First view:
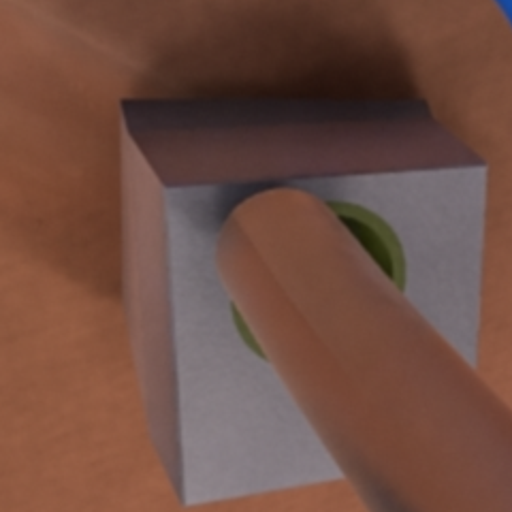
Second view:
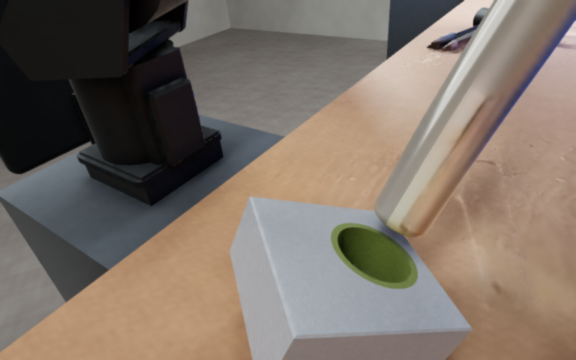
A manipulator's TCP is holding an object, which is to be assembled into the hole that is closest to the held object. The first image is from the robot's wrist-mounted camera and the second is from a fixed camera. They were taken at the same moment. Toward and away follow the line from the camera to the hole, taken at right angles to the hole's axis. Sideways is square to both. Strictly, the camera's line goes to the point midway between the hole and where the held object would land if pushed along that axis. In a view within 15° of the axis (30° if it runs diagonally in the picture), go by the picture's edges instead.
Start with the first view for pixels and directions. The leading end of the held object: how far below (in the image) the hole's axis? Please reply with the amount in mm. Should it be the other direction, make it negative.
-12

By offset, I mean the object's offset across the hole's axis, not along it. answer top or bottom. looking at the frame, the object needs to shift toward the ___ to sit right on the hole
bottom

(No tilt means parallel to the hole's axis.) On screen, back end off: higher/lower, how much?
Higher, 2.9°

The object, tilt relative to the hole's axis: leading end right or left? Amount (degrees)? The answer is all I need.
1.3° right
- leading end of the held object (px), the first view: (276, 245)
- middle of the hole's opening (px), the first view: (321, 287)
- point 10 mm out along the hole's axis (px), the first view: (341, 314)
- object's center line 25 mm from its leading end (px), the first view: (325, 309)
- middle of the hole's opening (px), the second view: (374, 253)
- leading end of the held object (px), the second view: (397, 221)
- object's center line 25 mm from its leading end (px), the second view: (439, 156)
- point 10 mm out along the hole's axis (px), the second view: (389, 228)
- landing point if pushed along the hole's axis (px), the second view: (388, 236)
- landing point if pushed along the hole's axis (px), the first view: (263, 229)
